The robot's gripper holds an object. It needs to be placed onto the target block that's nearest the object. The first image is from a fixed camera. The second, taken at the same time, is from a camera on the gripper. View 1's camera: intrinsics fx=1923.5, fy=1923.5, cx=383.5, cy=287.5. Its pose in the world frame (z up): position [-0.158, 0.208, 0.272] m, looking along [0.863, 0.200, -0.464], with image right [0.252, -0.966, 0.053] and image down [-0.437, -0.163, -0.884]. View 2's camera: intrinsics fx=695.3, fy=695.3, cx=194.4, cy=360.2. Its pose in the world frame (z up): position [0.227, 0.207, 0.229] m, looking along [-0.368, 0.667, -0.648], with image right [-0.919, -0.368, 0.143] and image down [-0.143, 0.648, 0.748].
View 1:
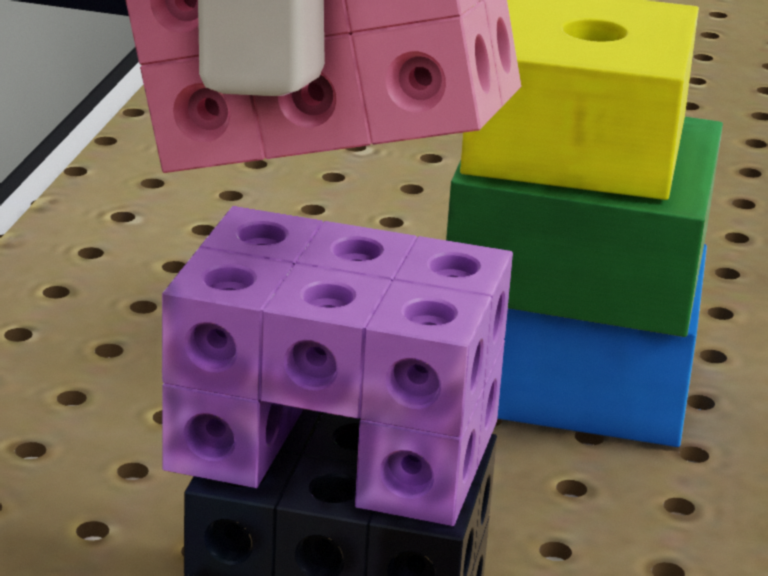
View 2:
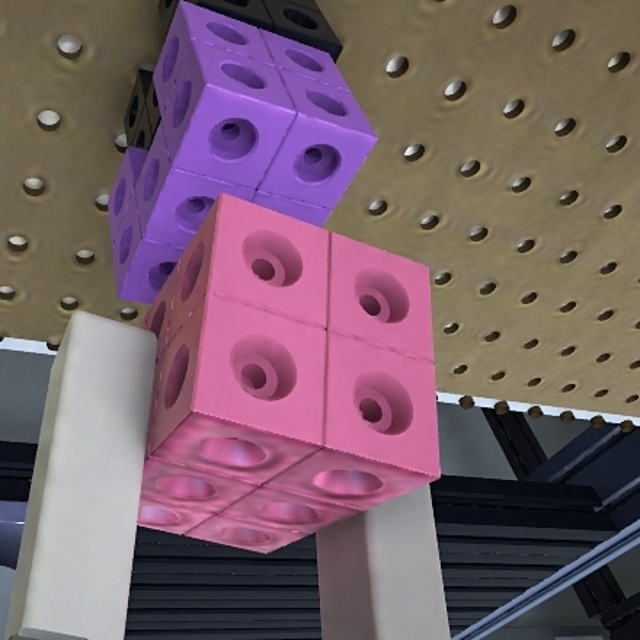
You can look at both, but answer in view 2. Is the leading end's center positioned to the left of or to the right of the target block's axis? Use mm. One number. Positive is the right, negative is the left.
-2
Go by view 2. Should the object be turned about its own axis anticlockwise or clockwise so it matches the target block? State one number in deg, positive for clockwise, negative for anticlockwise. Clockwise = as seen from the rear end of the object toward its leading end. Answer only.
+1
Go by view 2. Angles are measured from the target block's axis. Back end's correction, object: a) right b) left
a
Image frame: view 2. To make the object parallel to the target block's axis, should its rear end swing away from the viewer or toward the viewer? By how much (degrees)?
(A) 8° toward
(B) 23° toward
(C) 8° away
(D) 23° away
A
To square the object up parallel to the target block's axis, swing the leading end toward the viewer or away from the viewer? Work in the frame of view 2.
away
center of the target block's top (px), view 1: [342, 270]
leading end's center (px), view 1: [347, 129]
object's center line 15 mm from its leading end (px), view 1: [332, 50]
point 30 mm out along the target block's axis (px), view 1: [349, 127]
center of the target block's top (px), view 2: [238, 224]
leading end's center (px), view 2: [255, 313]
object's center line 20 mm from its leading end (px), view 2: [247, 400]
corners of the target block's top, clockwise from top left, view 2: [205, 81], [381, 137], [261, 326], [115, 299]
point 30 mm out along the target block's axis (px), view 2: [264, 315]
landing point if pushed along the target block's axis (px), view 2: [230, 226]
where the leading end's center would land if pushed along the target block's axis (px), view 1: [340, 266]
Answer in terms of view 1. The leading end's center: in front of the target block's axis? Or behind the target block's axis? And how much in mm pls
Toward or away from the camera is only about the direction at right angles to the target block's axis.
2 mm behind
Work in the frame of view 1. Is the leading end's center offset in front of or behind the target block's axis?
behind
